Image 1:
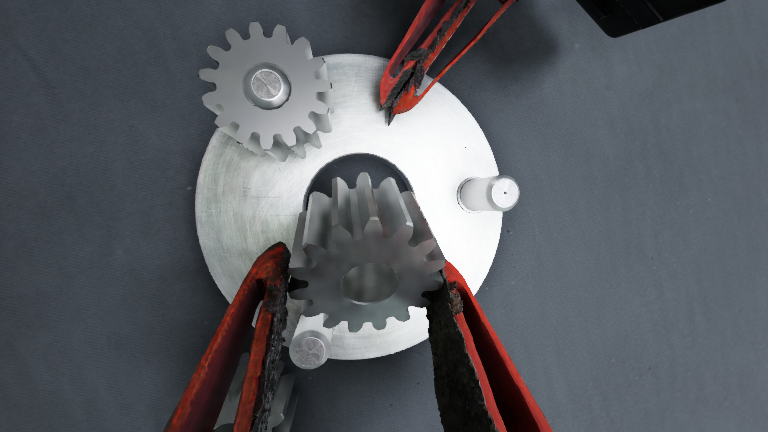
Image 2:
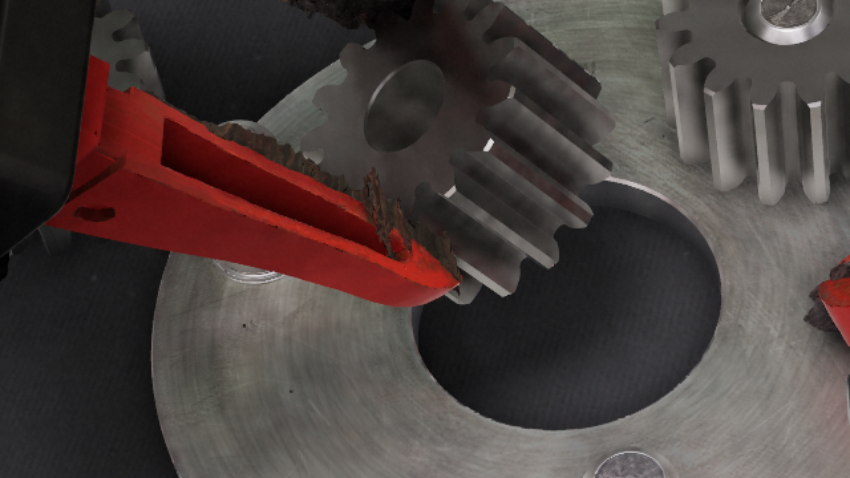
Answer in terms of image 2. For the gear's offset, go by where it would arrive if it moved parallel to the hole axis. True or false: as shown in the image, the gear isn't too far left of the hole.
False
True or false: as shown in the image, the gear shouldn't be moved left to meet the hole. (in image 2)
True
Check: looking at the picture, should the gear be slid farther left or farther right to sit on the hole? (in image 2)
Farther right
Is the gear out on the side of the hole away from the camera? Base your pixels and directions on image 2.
Yes
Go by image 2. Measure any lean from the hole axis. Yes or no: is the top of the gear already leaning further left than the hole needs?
yes
